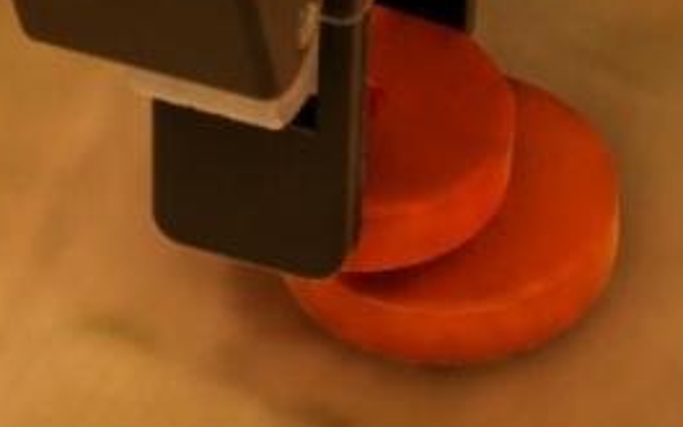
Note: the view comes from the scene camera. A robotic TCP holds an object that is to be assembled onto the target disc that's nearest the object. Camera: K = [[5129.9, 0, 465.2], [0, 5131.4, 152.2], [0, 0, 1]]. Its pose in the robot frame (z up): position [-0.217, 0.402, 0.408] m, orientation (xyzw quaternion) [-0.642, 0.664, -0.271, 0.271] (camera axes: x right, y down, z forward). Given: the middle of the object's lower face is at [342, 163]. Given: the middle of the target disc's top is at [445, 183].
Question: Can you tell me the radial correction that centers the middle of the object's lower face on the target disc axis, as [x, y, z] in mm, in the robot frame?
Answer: [1.3, -11.2, 0.0]
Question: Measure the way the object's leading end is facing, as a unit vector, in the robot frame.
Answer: [-0.07, 0.10, -0.99]
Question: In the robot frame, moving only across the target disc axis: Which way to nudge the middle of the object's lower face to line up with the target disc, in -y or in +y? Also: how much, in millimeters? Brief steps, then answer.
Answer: Move right ≈ 11.2 mm, along [0.00, -1.00, 0.00]
Move away from the camera ≈ 1.3 mm, along [1.00, 0.00, 0.00]
y: 11.2 × -1.0 + 1.3 × 0.0 = -11.2 mm
Answer: -y, 11.2 mm
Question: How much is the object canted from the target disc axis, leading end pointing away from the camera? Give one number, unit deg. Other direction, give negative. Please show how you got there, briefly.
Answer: Leading end at [342, 163]
10 mm back along its center line: [349, 92]
If it were straight, that would be at [339, 97]
The difference has a component of 4.5 px away from the camera
At about 6.51 px/mm, that's 4.5 / 6.51 = 0.7 mm
Its rear end leans asin(0.7 / 10) = 4° that way, so its leading end points towards the camera
Answer: -4
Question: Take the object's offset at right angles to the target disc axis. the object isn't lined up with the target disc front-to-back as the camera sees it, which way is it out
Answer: forward, toward the camera
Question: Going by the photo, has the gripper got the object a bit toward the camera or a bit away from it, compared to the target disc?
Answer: A bit toward the camera, 1.3 mm.
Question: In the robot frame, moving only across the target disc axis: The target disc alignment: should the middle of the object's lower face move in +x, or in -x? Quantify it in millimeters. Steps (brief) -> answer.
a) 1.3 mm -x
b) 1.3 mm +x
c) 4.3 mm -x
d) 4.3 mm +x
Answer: Move right ≈ 11.2 mm, along [0.00, -1.00, 0.00]
Move away from the camera ≈ 1.3 mm, along [1.00, 0.00, 0.00]
x: 11.2 × 0.0 + 1.3 × 1.0 = 1.3 mm
Answer: b
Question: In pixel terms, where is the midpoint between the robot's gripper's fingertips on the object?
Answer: [319, 146]
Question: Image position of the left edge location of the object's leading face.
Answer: [175, 154]
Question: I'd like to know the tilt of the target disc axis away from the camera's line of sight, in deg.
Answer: 45°
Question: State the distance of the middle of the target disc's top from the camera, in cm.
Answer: 56.1 cm
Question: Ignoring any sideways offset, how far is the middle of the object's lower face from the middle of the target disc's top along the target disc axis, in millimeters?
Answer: 5.0 mm
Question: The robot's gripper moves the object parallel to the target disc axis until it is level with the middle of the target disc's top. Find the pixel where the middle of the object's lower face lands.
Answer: [343, 195]
